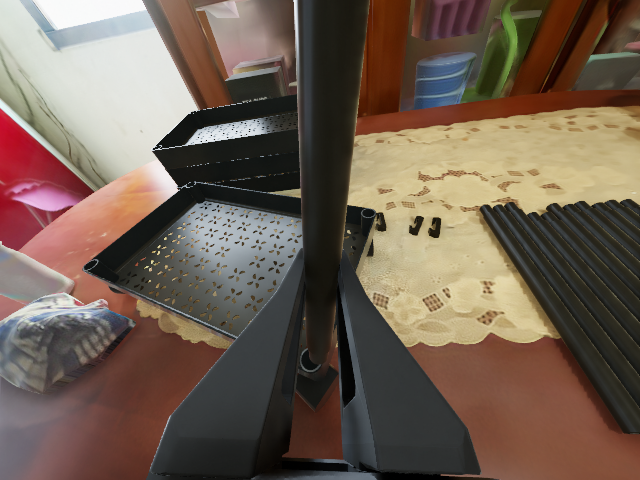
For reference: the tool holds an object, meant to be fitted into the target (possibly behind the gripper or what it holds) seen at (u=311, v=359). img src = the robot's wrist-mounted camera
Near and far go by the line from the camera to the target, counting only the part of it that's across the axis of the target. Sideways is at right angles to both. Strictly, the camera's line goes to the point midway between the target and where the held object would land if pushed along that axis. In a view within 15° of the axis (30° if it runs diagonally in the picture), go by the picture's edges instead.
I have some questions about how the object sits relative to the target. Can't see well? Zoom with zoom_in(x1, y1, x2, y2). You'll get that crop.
zoom_in(270, 300, 370, 400)
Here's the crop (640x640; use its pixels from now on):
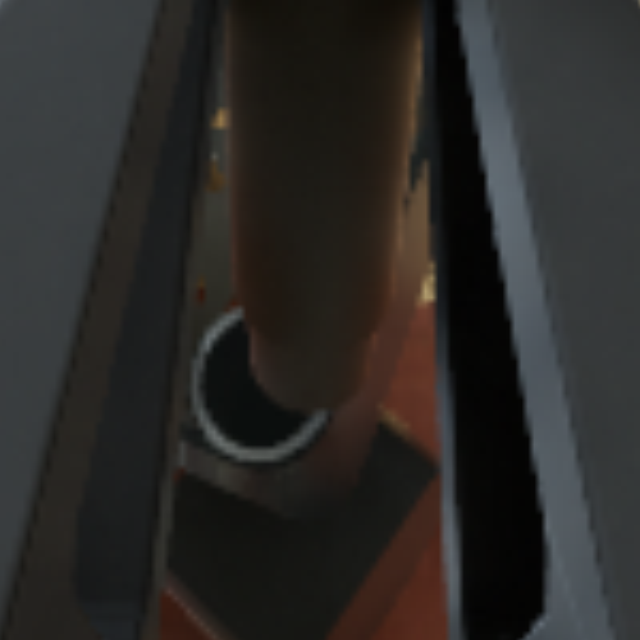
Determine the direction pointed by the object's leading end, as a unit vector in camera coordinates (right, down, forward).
[-0.02, 0.78, 0.63]
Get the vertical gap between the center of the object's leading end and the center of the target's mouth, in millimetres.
14
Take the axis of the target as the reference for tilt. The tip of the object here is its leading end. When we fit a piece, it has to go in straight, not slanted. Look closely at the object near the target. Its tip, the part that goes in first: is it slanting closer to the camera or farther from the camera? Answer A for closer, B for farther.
A
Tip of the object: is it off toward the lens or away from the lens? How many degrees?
Toward the lens, 3°
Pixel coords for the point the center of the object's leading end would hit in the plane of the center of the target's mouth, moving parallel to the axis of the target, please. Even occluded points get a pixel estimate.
(327, 385)
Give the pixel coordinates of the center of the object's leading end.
(311, 350)
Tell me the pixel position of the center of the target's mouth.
(262, 378)
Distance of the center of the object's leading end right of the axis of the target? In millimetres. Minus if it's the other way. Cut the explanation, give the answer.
6
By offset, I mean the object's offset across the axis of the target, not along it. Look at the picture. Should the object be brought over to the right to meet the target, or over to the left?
left
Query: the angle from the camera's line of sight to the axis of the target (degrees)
17
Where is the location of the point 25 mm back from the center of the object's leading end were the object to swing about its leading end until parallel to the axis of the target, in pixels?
(275, 274)
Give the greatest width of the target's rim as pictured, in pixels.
130
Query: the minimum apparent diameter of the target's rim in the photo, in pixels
115
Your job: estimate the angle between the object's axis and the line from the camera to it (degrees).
24
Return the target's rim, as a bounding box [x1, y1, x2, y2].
[204, 315, 321, 445]
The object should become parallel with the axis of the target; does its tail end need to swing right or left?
Left
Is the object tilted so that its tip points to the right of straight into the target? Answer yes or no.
no
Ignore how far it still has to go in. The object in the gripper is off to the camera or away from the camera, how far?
To the camera, 5 mm.
